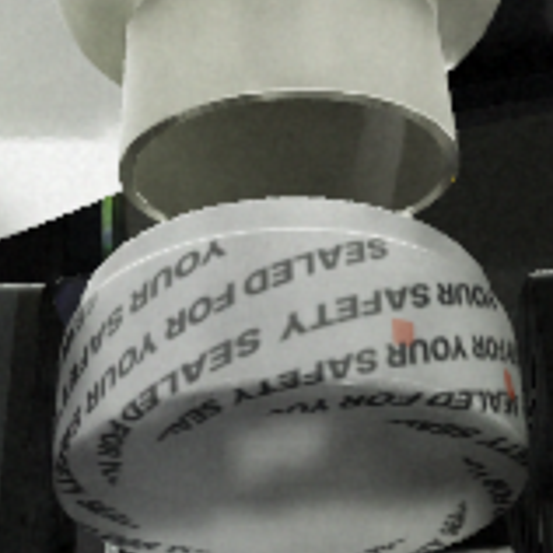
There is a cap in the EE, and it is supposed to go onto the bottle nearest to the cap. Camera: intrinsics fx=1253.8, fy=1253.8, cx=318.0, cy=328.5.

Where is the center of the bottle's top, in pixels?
(289, 179)
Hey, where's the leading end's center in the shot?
(287, 318)
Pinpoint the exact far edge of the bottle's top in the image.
(292, 247)
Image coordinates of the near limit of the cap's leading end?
(281, 194)
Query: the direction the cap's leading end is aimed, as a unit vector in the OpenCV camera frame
[-0.04, -0.86, 0.52]
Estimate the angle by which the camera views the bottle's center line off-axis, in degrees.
63
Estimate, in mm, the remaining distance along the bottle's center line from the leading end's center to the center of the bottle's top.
15.0 mm
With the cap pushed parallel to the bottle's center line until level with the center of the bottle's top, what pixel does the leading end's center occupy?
(281, 170)
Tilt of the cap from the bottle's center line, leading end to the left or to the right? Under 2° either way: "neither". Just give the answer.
neither
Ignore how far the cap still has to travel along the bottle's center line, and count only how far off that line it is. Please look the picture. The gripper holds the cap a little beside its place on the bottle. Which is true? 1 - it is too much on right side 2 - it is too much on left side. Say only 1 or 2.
2
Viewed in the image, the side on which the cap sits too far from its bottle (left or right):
Left
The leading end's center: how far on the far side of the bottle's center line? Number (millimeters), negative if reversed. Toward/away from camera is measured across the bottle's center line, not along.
-1.9
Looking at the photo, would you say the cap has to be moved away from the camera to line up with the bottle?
Yes
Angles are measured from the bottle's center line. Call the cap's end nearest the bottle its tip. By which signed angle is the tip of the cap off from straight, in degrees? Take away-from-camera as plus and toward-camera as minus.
+11°
